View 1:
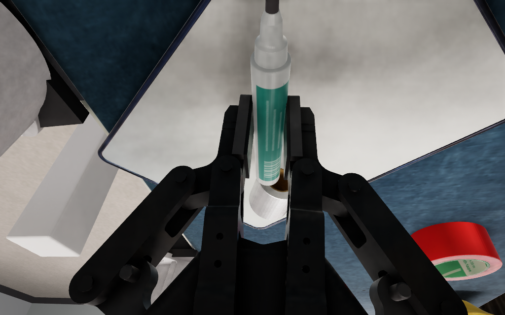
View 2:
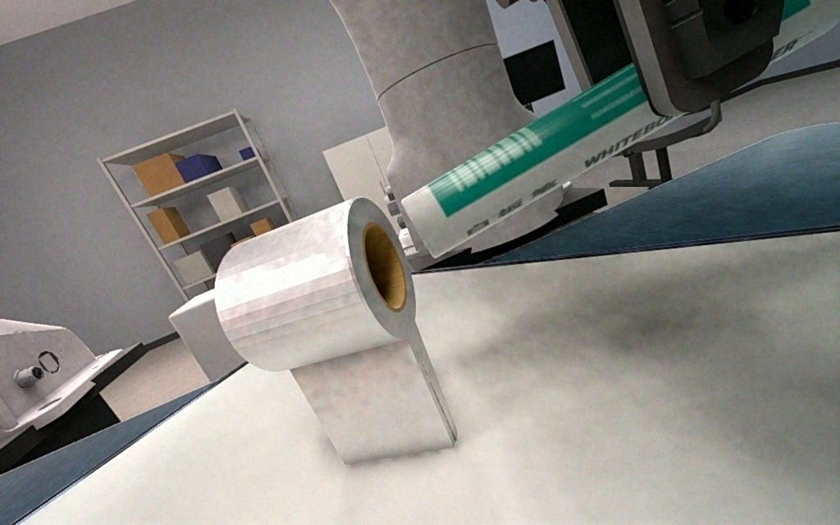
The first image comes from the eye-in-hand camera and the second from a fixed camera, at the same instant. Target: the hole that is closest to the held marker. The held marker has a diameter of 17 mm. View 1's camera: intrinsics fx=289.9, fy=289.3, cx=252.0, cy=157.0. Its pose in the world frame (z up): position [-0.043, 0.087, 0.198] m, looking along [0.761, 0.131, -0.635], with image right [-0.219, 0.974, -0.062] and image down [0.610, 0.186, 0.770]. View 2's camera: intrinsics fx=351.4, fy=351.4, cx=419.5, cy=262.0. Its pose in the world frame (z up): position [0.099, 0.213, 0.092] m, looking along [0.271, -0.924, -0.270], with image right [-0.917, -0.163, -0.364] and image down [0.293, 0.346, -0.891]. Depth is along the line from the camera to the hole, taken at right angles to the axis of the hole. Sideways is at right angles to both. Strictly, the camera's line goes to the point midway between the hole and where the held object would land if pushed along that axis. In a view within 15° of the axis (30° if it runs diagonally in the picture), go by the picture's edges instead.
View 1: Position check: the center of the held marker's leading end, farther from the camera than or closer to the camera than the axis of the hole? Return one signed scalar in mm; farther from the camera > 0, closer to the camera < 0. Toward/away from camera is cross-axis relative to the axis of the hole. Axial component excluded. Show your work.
View 1: leading end at (267, 175), hole at (280, 179)
View 2: leading end at (417, 230), hole at (386, 266)
Let g be the gap along the axis, d the offset away from view 1's camera, and s the offset to the right in view 1
s ≈ -9.7 mm
In view 1 it looks -1.5 mm out along the axis: 0.62 g + 0.78 d + 0.03 s = -1.5
In view 2 it looks 10.3 mm out along the axis: 0.93 g - 0.03 d - 0.36 s = 10.3
Solving: g = 7.1 mm, d = -7.2 mm
So: -7.2
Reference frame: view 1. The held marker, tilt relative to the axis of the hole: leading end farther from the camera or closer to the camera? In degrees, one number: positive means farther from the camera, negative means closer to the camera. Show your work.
Leading end at (267, 175)
50 mm back along its center line: (268, 134)
If it were straight, that would be at (289, 127)
The difference has a component of 13.4 px closer to the camera
At about 1.19 px/mm, that's 13.4 / 1.19 = 11.3 mm
Its rear end leans asin(11.3 / 50) = 13° that way, so its leading end points farther from the camera
So: 13
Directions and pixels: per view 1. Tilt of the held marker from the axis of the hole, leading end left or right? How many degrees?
Right, 10 degrees
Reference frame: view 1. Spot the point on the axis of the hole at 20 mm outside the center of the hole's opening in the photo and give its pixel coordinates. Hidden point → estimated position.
(288, 163)
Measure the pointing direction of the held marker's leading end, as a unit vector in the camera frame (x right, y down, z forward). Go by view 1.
[0.03, 0.51, 0.86]
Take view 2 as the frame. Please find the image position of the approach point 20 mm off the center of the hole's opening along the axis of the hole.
(469, 239)
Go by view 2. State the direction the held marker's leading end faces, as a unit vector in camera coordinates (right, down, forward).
[-0.86, 0.50, 0.08]
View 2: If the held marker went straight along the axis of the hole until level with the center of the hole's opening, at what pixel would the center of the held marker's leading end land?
(392, 238)
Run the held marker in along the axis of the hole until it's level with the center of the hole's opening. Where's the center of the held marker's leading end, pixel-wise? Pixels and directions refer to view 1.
(265, 180)
